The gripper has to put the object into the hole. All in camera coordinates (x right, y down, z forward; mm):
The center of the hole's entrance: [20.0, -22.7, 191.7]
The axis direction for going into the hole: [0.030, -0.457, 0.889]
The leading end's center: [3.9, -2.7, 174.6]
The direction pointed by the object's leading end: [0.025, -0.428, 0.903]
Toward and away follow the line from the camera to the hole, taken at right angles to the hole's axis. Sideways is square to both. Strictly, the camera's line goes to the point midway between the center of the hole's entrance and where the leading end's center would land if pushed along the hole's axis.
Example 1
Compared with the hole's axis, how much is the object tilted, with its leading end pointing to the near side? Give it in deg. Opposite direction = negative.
-2
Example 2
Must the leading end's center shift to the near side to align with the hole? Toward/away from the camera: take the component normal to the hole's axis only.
yes
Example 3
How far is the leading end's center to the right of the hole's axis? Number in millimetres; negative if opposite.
-16.3
